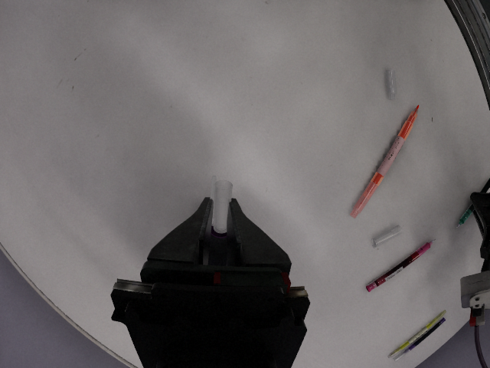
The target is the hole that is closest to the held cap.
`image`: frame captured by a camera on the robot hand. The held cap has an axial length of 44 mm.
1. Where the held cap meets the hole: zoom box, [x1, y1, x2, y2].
[170, 150, 270, 250]
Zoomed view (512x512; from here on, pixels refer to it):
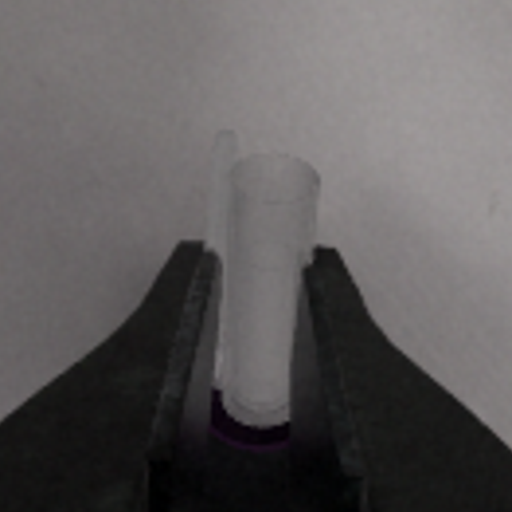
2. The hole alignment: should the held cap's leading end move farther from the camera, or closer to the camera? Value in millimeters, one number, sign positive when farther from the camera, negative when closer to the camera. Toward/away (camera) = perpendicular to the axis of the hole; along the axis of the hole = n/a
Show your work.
Leading end at (249,395), hole at (246,408)
Gap along the axis ≈ 2.0 mm
Pushed straight in, it lands at (249,405)
Its miss has a component of 2.7 px farther from the camera
Scale that way ≈ 4.38 px/mm
Offset = 2.7 / 4.38 = 0.6 mm
Final answer: -0.6
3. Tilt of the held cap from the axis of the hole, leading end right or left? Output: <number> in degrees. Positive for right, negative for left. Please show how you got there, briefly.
Leading end at (249,395)
30 mm back along its center line: (259,233)
If it were straight, that would be at (256,223)
The difference has a component of 3.5 px right
At about 7.46 px/mm, that's 3.5 / 7.46 = 0.5 mm
Its tail end leans asin(0.5 / 30) = 1° that way, so its leading end points left
Final answer: -1
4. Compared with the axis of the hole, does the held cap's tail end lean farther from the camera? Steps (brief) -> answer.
If it were straight, the held cap would be seen about 50° from end-on
It's seen about 46° from end-on
Its tail end leans 50 - 46 = 4° closer to the camera, so its leading end points farther from the camera
Final answer: No
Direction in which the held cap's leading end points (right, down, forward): [-0.11, 0.82, 0.55]
